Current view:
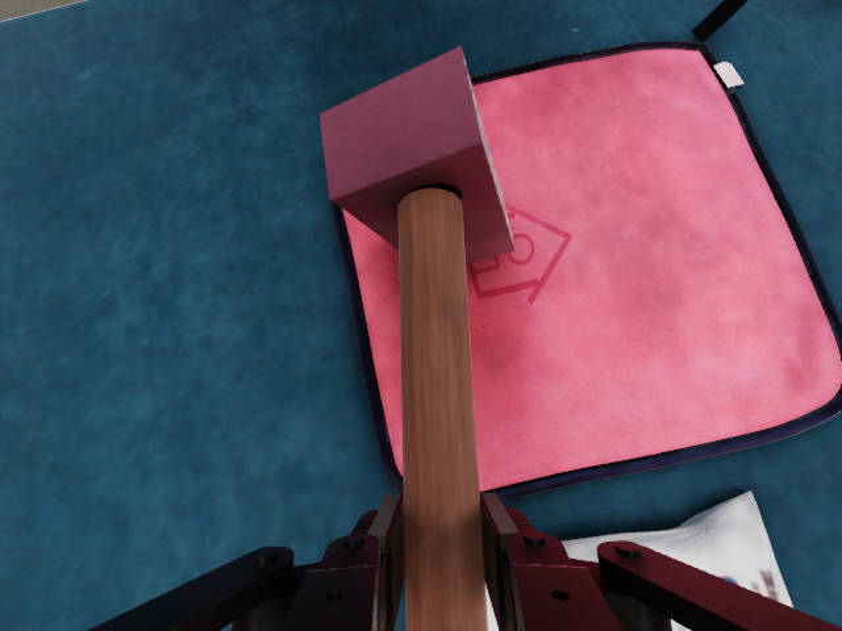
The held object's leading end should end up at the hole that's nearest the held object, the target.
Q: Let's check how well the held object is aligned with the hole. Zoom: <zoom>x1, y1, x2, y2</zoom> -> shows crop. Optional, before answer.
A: <zoom>320, 110, 610, 400</zoom>
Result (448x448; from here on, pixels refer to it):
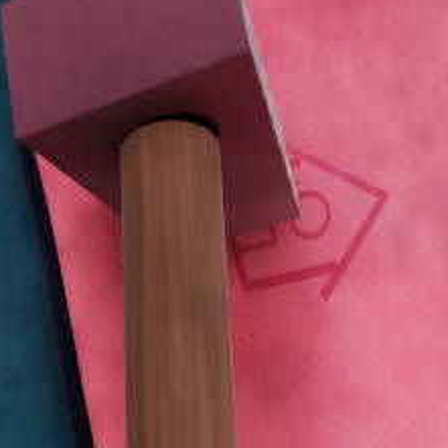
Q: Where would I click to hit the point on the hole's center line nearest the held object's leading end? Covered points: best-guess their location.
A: [171, 150]
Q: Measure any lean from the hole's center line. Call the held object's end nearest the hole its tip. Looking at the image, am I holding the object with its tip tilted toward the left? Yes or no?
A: No
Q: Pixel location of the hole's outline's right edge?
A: [219, 131]
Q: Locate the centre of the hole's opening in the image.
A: [169, 142]
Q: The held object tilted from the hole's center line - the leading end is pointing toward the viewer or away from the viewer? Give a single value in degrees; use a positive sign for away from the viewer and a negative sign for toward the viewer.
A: +1
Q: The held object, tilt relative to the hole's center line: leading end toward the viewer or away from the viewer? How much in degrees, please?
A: Away, 1°
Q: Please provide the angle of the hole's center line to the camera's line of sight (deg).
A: 61°
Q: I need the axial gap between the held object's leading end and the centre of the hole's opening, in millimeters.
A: 2.3 mm
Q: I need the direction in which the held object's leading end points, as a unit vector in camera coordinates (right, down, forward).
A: [-0.03, -0.98, 0.20]
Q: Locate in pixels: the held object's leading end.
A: [169, 143]
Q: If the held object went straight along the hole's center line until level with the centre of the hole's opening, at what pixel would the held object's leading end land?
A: [168, 135]
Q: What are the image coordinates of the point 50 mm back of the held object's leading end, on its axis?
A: [177, 339]
